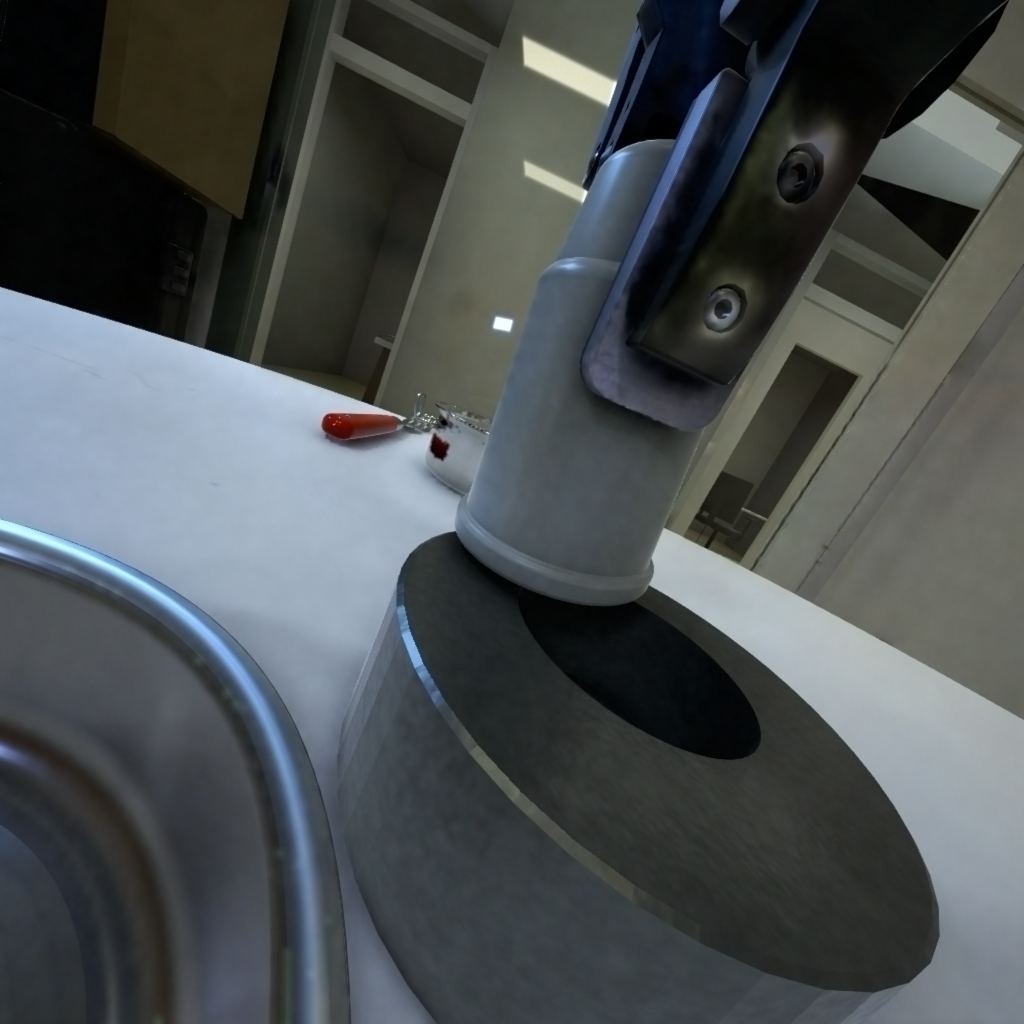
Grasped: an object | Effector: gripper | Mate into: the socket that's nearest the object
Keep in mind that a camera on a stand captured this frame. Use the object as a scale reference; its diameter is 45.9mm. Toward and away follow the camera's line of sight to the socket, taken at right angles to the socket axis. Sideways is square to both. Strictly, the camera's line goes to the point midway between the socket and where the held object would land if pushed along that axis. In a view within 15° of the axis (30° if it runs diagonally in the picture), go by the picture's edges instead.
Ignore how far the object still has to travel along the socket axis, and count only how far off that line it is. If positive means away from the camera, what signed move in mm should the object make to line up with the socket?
-14 mm

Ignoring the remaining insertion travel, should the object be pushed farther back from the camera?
No.

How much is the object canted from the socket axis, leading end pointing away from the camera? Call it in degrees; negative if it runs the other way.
7

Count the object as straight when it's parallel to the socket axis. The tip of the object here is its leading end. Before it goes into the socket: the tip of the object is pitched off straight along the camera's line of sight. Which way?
Away from the lens
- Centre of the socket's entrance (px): (631, 644)
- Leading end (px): (549, 547)
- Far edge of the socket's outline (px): (636, 603)
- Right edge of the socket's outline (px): (757, 717)
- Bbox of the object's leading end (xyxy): [452, 504, 645, 609]
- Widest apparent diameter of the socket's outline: 287 px
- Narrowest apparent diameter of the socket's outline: 105 px
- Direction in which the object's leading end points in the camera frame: [-0.28, 0.89, 0.35]
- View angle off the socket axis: 67°
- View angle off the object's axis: 67°
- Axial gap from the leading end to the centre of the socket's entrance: 5 mm
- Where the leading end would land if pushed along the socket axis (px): (541, 564)
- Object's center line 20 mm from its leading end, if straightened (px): (588, 469)
